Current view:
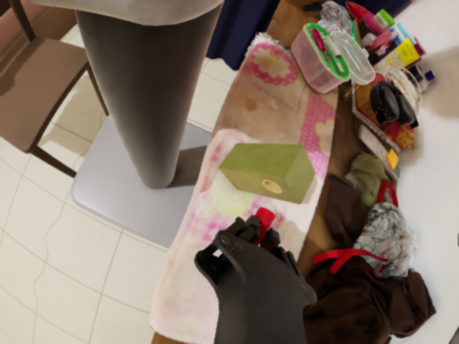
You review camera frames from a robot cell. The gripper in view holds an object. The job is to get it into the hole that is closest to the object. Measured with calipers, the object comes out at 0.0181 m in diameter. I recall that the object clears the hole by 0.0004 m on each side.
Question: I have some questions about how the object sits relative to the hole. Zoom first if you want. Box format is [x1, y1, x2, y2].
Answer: [240, 160, 340, 260]
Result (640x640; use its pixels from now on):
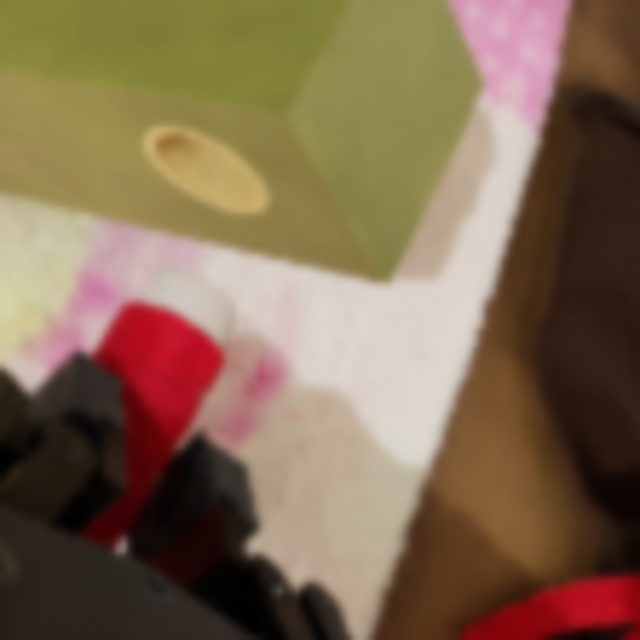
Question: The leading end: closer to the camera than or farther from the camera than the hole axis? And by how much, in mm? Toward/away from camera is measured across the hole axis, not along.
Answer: Hard to tell from this view: somewhere between 7.0 mm closer and 3.0 mm farther. I'd look again from closer, or from another side.
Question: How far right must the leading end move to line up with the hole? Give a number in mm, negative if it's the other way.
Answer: -8.6
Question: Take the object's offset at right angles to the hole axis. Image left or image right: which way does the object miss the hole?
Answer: Image right
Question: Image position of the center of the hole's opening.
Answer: (205, 171)
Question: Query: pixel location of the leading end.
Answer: (196, 293)
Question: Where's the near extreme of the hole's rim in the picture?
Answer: (217, 148)
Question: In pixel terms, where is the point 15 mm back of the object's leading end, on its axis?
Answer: (149, 376)
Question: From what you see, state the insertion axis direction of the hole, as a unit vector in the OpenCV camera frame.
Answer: [0.54, -0.76, 0.36]
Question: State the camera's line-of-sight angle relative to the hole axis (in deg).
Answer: 66
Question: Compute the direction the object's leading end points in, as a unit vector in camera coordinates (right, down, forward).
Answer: [0.53, -0.76, 0.36]
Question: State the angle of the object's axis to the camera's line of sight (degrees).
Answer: 70
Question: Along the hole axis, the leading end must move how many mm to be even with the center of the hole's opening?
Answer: 20.4 mm
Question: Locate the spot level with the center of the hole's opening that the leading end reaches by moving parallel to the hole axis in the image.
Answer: (258, 186)
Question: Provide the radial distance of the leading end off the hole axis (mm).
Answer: 9.9
